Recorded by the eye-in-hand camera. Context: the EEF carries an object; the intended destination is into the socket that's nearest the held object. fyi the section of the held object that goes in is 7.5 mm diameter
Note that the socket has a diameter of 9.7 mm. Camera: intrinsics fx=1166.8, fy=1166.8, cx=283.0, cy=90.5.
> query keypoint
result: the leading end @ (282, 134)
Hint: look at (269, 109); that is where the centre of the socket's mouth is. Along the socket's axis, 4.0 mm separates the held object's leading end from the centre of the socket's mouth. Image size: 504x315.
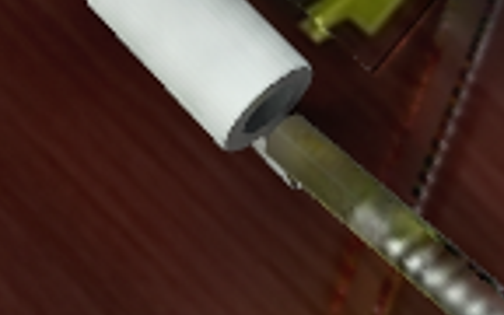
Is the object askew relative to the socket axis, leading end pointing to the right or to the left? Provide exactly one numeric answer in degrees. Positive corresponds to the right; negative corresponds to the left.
-5
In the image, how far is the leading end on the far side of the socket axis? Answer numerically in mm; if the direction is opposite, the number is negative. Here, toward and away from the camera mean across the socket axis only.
0
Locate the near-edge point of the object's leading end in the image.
(275, 127)
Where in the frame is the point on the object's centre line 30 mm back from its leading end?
(445, 272)
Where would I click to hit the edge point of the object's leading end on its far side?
(289, 141)
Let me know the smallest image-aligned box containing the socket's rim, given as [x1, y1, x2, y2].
[243, 84, 294, 134]
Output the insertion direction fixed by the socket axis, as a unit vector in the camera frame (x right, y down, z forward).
[-0.67, -0.68, 0.29]
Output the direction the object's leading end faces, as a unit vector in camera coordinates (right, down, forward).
[-0.71, -0.59, 0.39]
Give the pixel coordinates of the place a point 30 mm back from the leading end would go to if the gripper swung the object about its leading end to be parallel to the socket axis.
(433, 291)
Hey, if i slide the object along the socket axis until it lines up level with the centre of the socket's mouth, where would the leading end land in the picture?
(264, 115)
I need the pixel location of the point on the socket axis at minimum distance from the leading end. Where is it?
(287, 129)
